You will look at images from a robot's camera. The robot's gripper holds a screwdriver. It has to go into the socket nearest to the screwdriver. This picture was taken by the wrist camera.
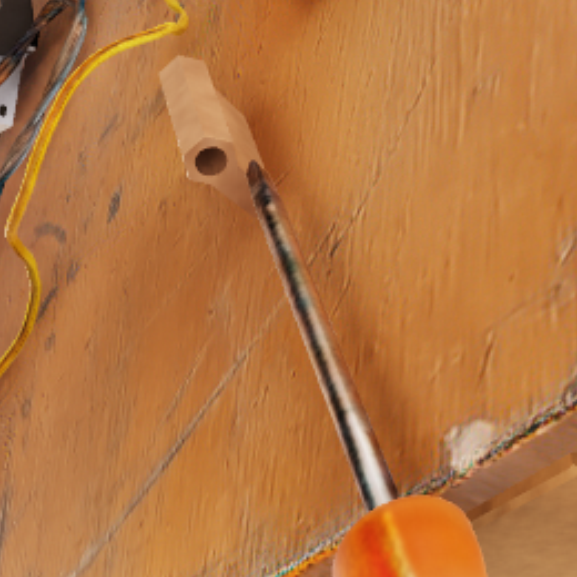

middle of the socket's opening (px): (211, 161)
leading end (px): (252, 161)
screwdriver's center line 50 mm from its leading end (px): (309, 308)
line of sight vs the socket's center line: 31°
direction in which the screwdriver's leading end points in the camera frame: [-0.25, -0.57, 0.78]
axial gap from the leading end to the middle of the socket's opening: 0.5 mm
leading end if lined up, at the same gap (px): (211, 162)
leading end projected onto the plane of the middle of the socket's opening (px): (252, 160)
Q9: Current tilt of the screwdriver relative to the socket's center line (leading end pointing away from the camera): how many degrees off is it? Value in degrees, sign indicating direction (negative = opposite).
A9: -1
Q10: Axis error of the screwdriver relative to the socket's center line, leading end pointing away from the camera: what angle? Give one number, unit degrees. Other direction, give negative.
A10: -1
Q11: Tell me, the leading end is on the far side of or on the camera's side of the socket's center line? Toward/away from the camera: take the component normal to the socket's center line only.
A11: far side
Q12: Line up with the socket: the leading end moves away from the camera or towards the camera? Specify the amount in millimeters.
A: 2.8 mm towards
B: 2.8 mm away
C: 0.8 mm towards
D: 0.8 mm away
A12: A
